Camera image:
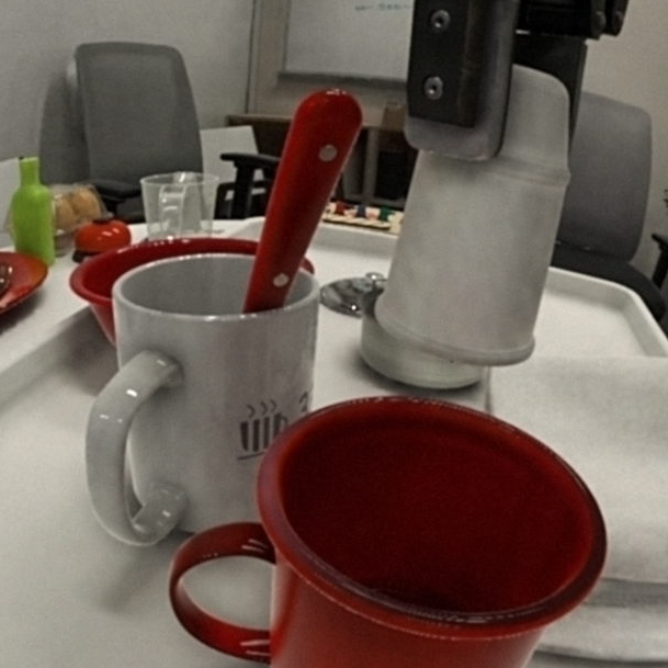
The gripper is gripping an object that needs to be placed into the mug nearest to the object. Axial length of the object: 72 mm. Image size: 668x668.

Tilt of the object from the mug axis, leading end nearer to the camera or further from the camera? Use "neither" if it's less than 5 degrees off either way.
neither

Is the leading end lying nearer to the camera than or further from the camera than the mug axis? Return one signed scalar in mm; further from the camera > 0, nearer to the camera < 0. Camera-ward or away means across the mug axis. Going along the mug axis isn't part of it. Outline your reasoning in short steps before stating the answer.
Leading end at (454, 326), mug at (440, 484)
Gap along the axis ≈ 29.2 mm
Pushed straight in, it lands at (436, 416)
Its miss has a component of 64.9 px further from the camera
Scale that way ≈ 1.93 px/mm
Offset = 64.9 / 1.93 = 33.6 mm
Answer: 33.6

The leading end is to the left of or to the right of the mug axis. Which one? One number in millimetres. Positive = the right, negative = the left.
-5.4
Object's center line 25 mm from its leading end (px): (475, 242)
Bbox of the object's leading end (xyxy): [374, 294, 533, 367]
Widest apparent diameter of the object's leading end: 163 px
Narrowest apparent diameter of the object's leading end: 62 px
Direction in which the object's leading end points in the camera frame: [-0.12, 0.79, 0.61]
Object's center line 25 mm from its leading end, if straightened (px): (470, 240)
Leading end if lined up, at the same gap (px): (465, 382)
